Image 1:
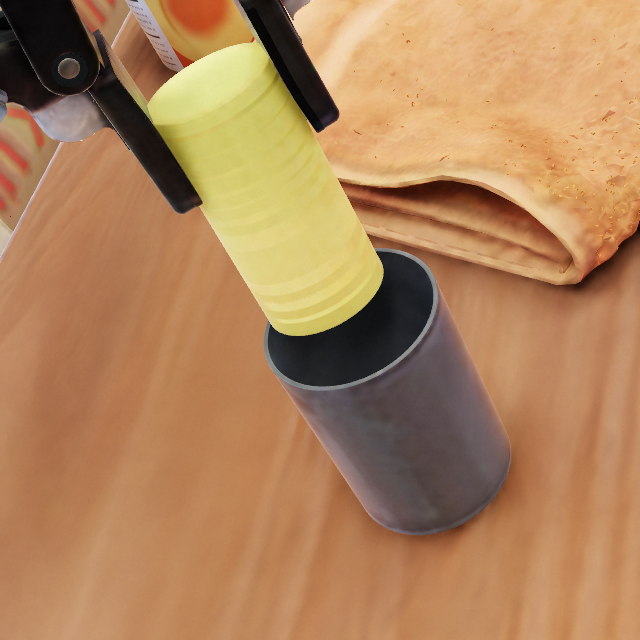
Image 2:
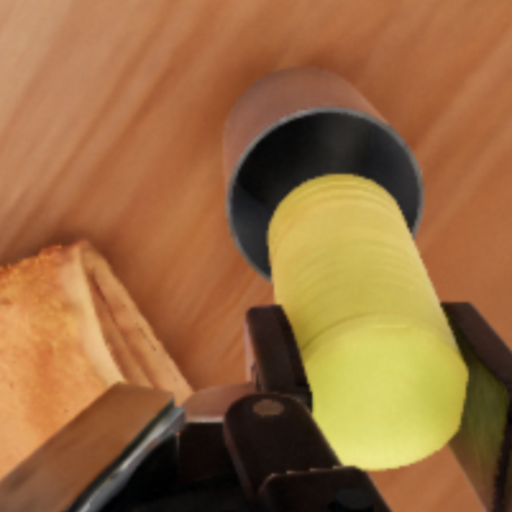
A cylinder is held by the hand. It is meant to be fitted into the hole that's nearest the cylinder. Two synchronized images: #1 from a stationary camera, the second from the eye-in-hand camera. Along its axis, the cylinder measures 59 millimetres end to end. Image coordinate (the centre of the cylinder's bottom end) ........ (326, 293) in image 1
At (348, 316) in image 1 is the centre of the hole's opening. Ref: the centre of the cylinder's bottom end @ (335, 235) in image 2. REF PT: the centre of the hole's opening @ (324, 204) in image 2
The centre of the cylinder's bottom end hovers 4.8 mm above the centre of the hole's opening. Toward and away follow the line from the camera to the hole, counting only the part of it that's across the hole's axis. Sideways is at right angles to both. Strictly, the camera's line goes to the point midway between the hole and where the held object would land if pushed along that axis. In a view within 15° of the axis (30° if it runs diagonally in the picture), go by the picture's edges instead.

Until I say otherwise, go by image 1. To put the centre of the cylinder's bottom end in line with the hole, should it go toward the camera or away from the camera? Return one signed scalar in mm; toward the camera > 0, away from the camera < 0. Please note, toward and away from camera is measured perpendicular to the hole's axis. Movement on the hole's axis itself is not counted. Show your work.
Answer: Image 1: leading end at (326, 293), hole at (348, 316)
Image 2: leading end at (335, 235), hole at (324, 204)
Let g be the gap along the axis, d the offset away from image 1's camera, and s the offset to the right in image 1
s ≈ -2.0 mm
In image 1 it looks 7.3 mm out along the axis: 0.75 g + 0.66 d = 7.3
In image 2 it looks 7.1 mm out along the axis: 0.31 g + 0.87 d - 0.38 s = 7.1
Solving: g = 4.8 mm, d = 5.6 mm
Answer: 5.6
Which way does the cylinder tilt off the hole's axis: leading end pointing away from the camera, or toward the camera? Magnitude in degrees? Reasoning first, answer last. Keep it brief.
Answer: If it were straight, the cylinder would be seen about 50° from end-on
It's seen about 59° from end-on
Its rear end leans 59 - 50 = 9° away from the camera, so its leading end points toward the camera
Answer: Toward, 9°
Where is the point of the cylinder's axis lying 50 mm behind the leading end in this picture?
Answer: (227, 118)
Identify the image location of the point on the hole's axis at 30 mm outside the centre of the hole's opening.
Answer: (298, 226)
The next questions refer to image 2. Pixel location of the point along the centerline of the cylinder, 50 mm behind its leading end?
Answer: (371, 368)
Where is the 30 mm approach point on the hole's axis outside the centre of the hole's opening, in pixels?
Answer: (343, 250)
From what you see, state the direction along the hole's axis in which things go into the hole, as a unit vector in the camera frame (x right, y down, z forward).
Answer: [0.04, -0.36, 0.93]
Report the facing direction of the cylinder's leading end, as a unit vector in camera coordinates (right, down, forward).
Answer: [0.04, -0.49, 0.87]
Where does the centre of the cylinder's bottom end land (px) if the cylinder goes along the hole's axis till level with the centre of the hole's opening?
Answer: (332, 228)
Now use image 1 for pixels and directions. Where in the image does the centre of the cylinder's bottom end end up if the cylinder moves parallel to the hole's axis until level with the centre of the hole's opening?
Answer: (333, 306)
